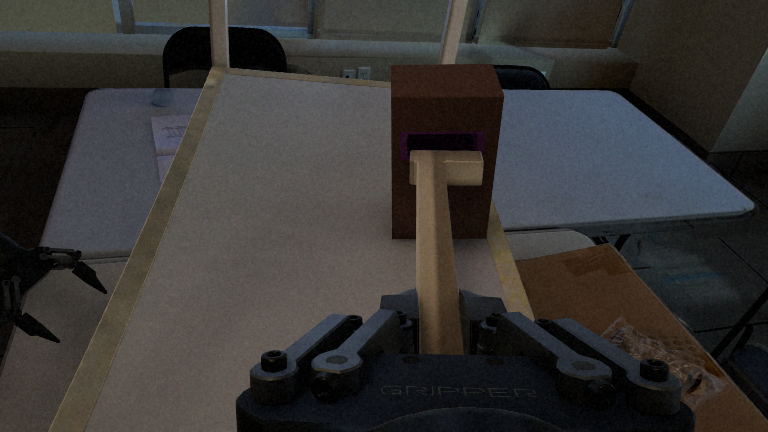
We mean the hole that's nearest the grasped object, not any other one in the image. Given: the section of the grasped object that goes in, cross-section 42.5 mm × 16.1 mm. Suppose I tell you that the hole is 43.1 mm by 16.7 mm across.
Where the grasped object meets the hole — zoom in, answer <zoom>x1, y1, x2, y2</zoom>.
<zoom>280, 80, 580, 380</zoom>
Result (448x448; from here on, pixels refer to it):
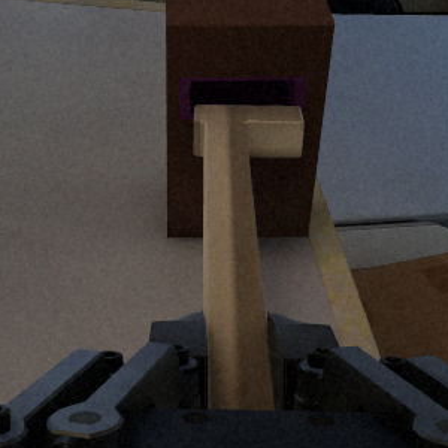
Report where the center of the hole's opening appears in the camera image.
[242, 98]
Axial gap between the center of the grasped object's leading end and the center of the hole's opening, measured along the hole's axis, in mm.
13.4 mm
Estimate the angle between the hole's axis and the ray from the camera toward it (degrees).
31°
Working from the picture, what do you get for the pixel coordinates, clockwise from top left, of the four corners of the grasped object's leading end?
[194, 103], [300, 104], [297, 140], [193, 139]
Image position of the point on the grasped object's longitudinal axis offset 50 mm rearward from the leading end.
[252, 182]
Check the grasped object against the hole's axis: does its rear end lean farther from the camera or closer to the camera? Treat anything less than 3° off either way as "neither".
Closer
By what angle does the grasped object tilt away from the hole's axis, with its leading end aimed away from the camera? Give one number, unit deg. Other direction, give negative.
7
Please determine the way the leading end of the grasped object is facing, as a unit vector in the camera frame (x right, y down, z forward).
[0.05, -0.51, 0.86]
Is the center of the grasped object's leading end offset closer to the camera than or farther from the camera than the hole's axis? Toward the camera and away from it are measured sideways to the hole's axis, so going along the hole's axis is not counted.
Farther
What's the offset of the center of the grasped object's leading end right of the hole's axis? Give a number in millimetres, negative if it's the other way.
0.3
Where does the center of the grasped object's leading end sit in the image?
[246, 122]
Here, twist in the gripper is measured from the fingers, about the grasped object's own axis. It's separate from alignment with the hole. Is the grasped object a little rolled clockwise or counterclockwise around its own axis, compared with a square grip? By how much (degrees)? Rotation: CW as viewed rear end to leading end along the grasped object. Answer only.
0°
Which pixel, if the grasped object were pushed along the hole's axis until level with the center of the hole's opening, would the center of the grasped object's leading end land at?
[243, 105]
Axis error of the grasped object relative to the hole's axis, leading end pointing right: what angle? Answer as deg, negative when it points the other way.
1
